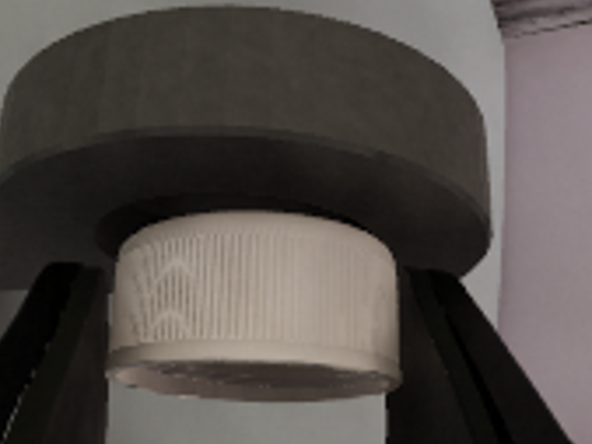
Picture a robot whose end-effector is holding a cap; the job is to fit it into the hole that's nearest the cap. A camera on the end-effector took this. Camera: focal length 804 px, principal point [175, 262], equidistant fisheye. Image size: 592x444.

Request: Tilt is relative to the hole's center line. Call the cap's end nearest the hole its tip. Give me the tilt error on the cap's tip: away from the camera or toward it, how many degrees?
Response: Toward the camera, 2°
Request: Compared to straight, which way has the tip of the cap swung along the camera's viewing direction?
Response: Toward the camera
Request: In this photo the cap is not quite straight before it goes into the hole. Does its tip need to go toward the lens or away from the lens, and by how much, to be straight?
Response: Away from the lens, 2°
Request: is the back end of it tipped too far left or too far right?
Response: right
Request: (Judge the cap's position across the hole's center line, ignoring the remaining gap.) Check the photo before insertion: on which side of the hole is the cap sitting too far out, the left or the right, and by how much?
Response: The right, 2.3 mm
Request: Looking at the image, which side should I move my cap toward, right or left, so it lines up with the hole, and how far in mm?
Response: Left, 2.3 mm
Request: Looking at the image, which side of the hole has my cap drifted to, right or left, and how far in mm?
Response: Right, 2.3 mm
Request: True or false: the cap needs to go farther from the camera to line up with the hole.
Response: True
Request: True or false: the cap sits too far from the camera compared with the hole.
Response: False
